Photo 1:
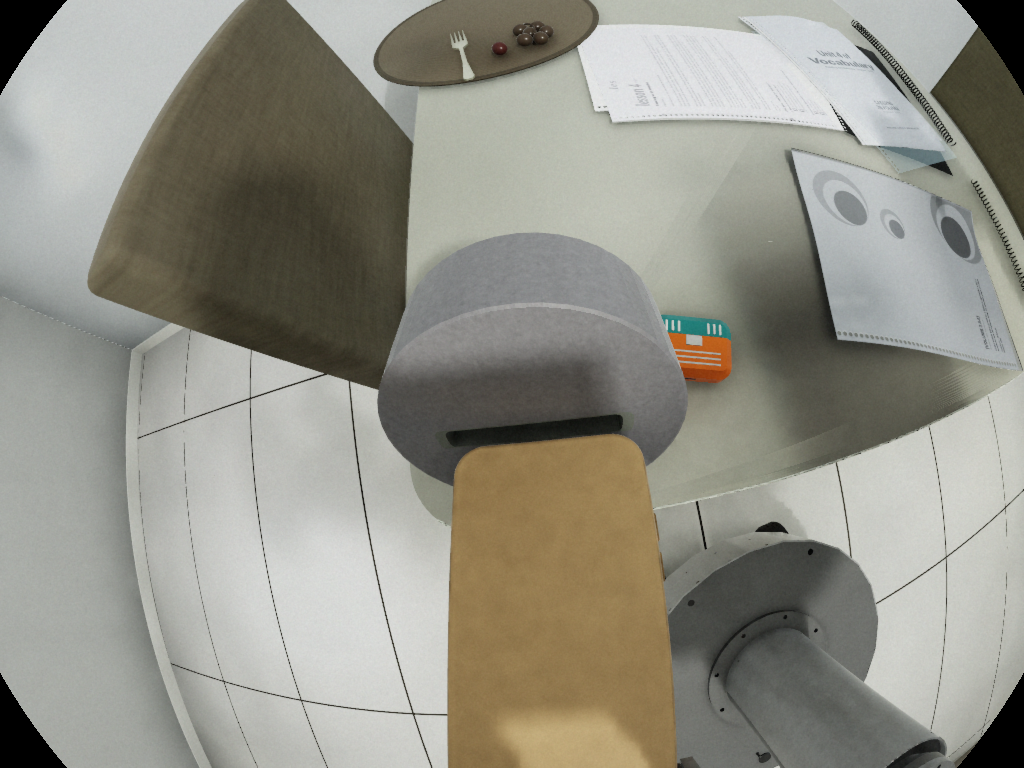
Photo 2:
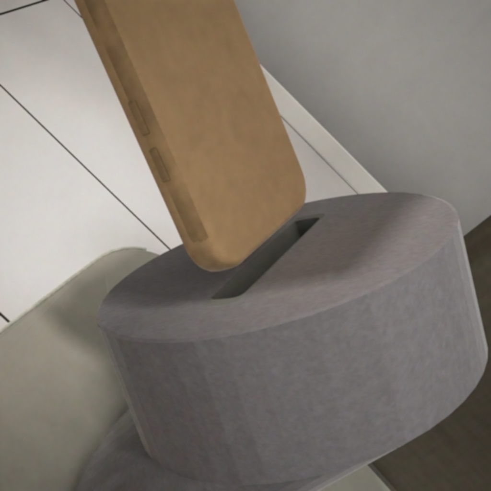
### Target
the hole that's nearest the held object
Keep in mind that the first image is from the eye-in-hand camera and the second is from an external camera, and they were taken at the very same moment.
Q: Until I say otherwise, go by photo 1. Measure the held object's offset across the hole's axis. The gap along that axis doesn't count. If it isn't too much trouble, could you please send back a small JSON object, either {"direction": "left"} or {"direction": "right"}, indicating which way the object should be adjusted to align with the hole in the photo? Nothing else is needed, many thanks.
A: {"direction": "left"}
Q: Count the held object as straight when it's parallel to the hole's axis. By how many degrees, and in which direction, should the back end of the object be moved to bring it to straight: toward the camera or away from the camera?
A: 6°, toward the camera
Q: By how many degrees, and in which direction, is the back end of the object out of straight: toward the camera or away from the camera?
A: 6°, away from the camera
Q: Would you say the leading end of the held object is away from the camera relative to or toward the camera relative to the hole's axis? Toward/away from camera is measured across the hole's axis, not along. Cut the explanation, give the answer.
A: toward
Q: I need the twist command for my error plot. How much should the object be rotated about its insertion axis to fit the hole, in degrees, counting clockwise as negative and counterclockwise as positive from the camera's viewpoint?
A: 2°
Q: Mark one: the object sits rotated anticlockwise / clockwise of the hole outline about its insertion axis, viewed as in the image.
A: clockwise
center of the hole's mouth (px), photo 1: [533, 431]
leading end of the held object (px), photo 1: [547, 443]
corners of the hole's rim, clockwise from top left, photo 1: [443, 432], [623, 413], [622, 430], [451, 447]
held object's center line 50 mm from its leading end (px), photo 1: [554, 566]
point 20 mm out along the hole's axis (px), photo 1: [533, 472]
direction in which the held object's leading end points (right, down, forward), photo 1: [-0.02, -0.81, 0.59]
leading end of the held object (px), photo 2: [263, 238]
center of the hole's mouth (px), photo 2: [271, 253]
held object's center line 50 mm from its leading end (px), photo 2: [207, 104]
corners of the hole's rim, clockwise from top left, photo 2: [208, 300], [295, 220], [322, 216], [240, 297]
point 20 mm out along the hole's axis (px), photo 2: [256, 202]
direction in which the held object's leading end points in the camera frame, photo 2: [0.38, 0.90, 0.21]
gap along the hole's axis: 8 mm
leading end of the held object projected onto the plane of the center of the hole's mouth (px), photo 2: [270, 259]
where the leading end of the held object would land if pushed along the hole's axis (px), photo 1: [546, 427]
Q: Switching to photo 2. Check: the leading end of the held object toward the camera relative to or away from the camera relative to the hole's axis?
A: toward
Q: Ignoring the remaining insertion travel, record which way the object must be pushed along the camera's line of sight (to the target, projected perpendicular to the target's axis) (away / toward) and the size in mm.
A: Away, 6 mm
